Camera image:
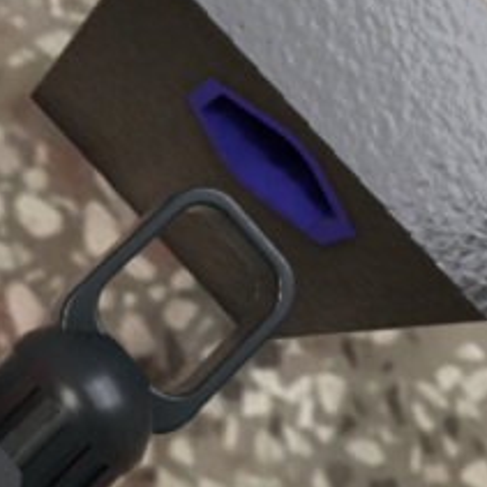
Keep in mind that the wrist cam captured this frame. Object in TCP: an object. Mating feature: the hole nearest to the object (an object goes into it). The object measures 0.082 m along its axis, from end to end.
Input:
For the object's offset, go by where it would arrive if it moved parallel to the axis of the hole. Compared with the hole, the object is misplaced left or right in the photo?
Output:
Right

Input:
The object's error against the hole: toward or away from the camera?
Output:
Toward

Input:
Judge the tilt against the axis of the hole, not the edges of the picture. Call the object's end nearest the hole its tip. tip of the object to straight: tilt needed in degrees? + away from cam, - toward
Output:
+4°

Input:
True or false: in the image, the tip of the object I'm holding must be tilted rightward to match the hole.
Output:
False
